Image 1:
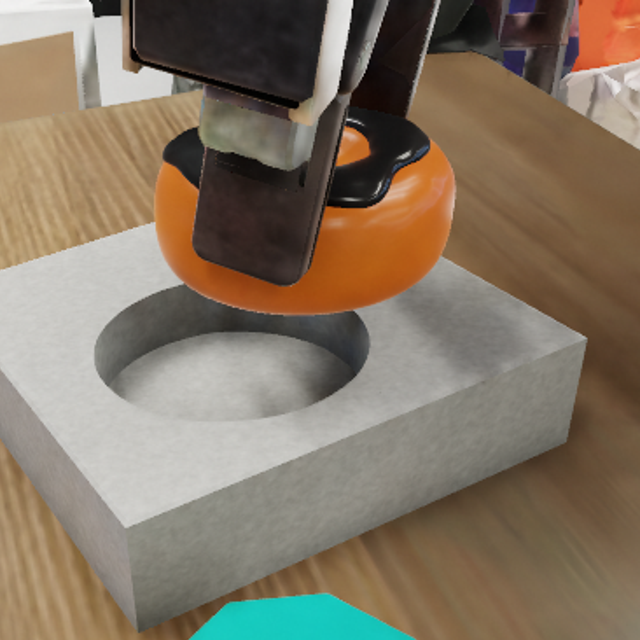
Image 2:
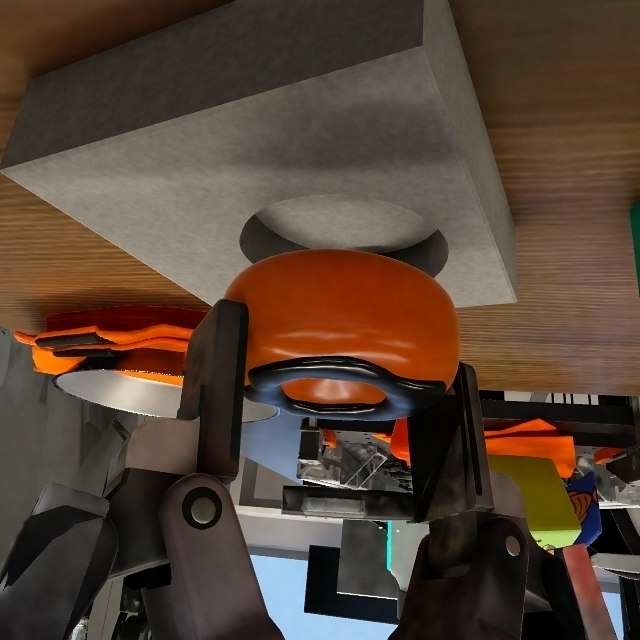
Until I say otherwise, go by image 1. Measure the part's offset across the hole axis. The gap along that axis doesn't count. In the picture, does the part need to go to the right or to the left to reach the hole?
It needs to go to the left.
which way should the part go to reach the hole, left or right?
left
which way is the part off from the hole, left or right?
right
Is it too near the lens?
No
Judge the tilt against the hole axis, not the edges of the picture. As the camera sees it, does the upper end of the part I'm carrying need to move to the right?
No
